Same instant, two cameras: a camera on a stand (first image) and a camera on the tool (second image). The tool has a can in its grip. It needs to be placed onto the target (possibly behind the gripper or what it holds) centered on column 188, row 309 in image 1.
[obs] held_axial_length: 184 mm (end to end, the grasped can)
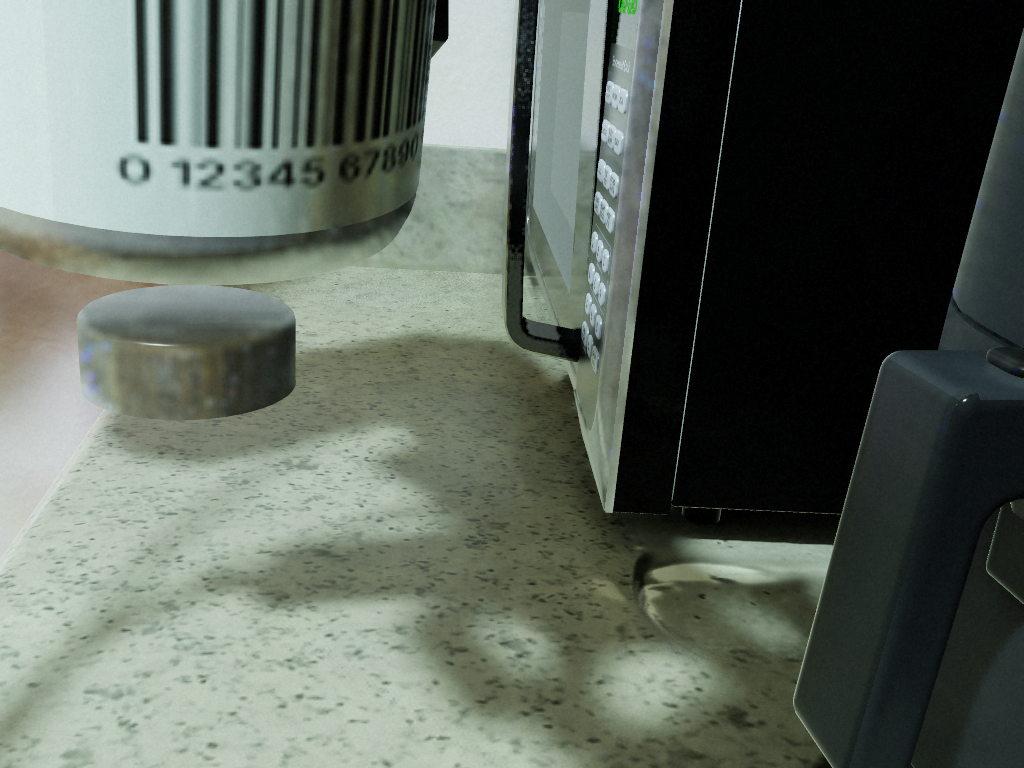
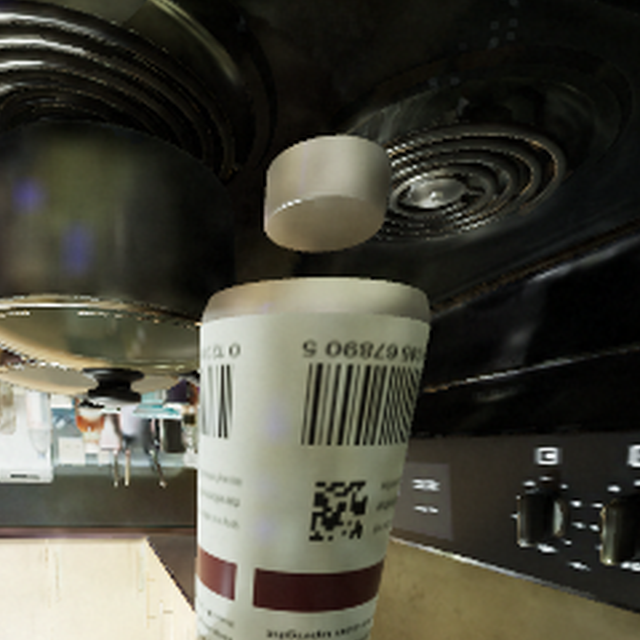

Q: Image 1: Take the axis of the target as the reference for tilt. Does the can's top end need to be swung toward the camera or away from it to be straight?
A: The top end needs to be swung away from the camera.
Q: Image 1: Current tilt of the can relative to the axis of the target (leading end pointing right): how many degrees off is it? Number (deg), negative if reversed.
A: -1
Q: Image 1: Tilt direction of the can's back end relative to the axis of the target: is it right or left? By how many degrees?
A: 1° right
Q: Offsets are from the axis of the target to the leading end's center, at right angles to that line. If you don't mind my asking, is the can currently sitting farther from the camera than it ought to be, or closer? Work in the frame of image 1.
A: closer
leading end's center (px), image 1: (188, 208)
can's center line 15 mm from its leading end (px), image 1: (189, 78)
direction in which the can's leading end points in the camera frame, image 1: [-0.13, 0.89, 0.44]
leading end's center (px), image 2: (313, 301)
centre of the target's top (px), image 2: (322, 228)
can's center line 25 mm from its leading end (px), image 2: (301, 415)
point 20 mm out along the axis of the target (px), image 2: (312, 330)
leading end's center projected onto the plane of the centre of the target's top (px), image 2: (319, 234)
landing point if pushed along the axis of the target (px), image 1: (191, 316)
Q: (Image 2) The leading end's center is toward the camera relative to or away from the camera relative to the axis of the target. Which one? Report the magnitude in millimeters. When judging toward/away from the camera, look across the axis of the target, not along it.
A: 2.6 mm away
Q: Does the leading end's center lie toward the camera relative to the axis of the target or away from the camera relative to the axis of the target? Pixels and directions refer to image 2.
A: away
